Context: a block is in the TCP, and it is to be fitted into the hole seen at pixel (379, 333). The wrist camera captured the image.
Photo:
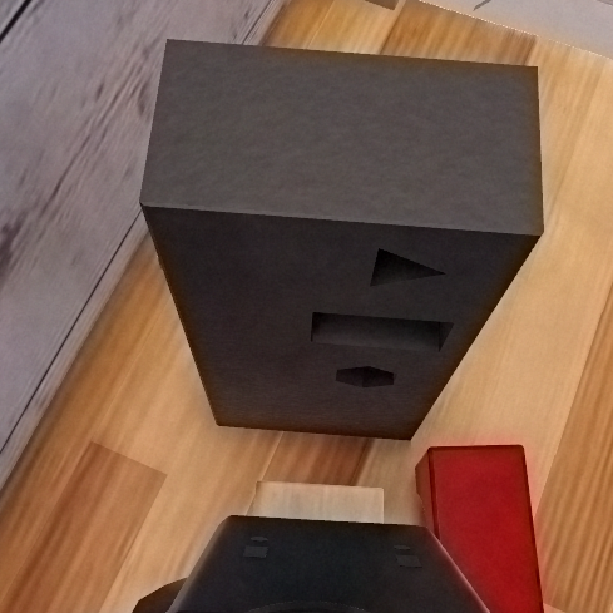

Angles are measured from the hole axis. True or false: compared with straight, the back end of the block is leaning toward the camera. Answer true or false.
true

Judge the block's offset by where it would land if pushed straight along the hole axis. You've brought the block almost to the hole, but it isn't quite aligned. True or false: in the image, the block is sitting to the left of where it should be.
True

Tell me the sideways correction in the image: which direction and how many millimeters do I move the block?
Right, 12 mm

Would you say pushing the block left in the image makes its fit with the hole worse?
Yes

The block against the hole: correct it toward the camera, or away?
toward the camera

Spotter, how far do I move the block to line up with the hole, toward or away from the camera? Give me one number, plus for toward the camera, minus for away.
+13 mm
